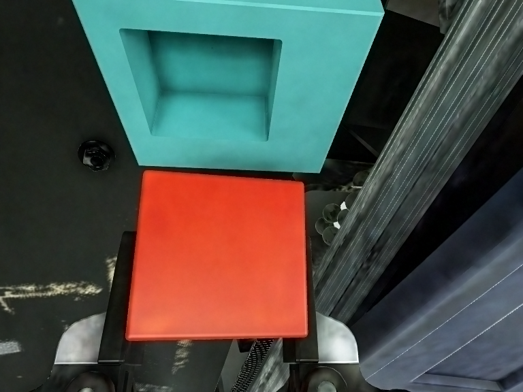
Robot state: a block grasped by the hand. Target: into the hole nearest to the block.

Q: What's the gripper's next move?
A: Swing the block's tail end 15° towards the camera, pivoting on its leading end. Twist it 7° counterclockwise, as seen from its tail end. Shift the block 8 mm left and 17 mm towards the camera. Then slide it straight in.
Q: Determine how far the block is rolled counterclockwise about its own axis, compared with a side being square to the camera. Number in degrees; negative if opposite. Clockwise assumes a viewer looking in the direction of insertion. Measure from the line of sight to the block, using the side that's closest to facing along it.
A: -4
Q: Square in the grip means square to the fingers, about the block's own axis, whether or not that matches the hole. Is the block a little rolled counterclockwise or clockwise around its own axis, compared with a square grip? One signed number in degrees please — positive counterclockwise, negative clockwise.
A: -6
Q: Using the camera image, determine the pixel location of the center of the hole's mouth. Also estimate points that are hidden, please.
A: (206, 95)
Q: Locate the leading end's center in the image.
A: (220, 195)
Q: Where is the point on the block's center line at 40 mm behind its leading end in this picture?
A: (215, 315)
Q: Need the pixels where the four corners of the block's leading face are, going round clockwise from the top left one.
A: (143, 168), (304, 180), (270, 213), (158, 207)
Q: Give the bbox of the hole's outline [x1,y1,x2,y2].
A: [117, 27, 282, 141]
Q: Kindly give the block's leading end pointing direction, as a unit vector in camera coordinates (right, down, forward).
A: [0.01, -0.96, 0.27]
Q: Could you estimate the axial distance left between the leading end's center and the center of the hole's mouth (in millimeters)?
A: 31 mm
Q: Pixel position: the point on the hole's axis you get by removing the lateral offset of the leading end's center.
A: (198, 166)
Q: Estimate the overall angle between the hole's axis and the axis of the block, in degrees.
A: 15°
